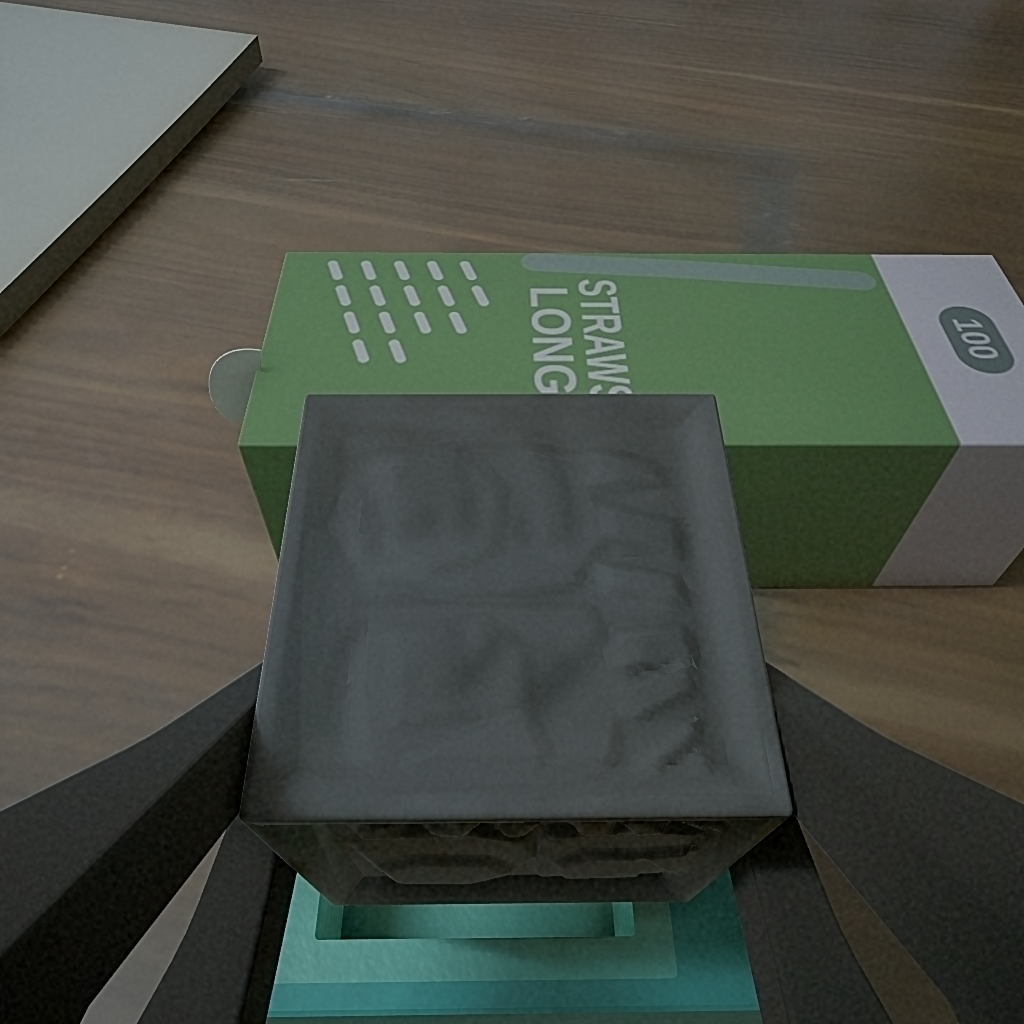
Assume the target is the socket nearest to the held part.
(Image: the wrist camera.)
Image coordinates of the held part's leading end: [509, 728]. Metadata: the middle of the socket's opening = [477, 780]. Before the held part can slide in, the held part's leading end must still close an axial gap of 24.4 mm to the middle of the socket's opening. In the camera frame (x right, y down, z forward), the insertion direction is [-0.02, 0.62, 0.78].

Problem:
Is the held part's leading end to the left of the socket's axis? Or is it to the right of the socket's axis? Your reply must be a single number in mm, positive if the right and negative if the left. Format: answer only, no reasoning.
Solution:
5.8
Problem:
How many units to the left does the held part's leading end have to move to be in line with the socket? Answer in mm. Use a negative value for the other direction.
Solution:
5.8
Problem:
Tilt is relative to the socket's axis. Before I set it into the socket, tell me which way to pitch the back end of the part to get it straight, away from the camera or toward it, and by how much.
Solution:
Away from the camera by 6°
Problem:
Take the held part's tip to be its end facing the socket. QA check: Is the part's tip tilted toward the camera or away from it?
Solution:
The tip is tilted 6° away from the camera.
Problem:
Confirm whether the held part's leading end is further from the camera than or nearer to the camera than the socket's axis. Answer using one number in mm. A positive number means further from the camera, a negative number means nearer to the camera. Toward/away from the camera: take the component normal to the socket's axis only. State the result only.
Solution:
-0.5
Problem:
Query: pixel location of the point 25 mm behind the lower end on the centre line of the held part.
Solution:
[511, 670]
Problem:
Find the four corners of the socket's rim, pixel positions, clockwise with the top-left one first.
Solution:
[348, 654], [608, 652], [635, 936], [314, 940]
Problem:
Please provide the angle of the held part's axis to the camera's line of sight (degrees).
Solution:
19
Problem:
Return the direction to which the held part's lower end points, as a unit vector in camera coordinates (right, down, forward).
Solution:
[-0.01, 0.54, 0.84]
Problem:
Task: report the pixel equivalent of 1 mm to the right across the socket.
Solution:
5.3
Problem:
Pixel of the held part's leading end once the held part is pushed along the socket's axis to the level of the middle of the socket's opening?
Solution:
[507, 782]
